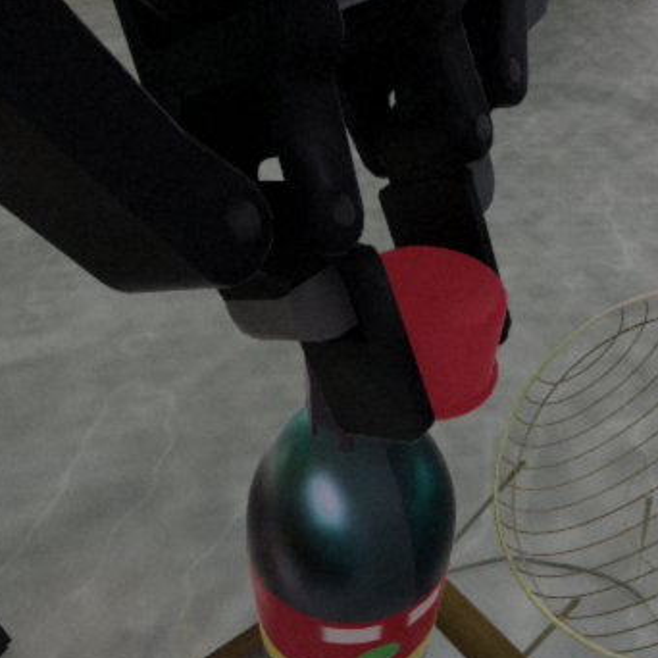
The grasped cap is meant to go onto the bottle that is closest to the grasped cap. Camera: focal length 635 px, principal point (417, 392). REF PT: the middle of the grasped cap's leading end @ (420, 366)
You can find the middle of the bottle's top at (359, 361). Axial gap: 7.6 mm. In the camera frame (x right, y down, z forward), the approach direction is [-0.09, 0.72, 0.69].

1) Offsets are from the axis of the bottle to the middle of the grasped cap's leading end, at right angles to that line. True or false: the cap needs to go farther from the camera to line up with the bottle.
True
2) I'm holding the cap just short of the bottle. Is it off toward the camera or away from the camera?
It's off toward the camera.
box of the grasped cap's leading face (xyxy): [343, 318, 496, 422]
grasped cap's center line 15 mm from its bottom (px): (428, 309)
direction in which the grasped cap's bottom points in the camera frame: [-0.09, 0.71, 0.70]
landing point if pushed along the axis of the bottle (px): (417, 391)
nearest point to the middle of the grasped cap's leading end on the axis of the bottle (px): (360, 335)
